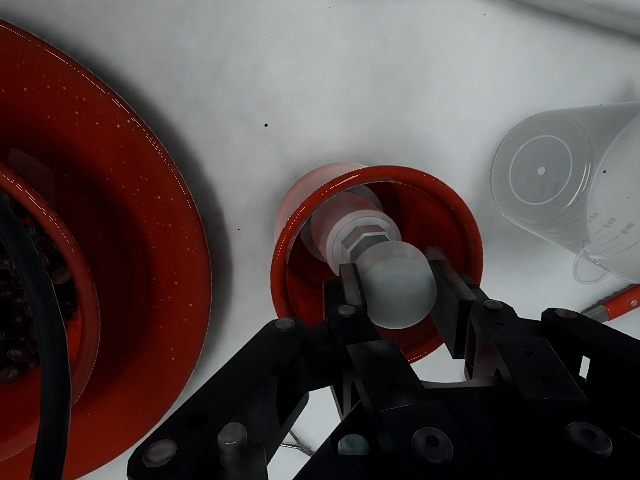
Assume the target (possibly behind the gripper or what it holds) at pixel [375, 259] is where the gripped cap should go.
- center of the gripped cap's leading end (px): (390, 278)
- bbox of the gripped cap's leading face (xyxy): [350, 240, 430, 313]
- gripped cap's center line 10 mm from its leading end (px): (395, 289)
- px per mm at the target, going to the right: 2.2
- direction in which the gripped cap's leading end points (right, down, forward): [-0.03, -0.35, 0.94]
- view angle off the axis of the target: 26°
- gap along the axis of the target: 17 mm
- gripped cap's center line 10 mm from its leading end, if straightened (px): (399, 287)
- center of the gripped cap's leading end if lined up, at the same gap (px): (387, 273)
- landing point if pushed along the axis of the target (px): (377, 264)
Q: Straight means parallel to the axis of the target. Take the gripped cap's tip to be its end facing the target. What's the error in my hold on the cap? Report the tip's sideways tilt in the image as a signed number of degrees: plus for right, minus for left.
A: 8°
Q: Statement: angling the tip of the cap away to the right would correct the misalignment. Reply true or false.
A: false
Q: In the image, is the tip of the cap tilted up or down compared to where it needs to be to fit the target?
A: up
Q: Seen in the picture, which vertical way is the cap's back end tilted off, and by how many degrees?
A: Down, 4°
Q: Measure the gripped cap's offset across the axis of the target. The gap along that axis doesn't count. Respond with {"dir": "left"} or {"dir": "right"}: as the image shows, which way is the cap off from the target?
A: {"dir": "right"}
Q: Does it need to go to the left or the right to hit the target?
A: left
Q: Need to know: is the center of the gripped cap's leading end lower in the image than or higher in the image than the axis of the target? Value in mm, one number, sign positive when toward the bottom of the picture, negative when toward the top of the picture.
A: +2
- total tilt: 9°
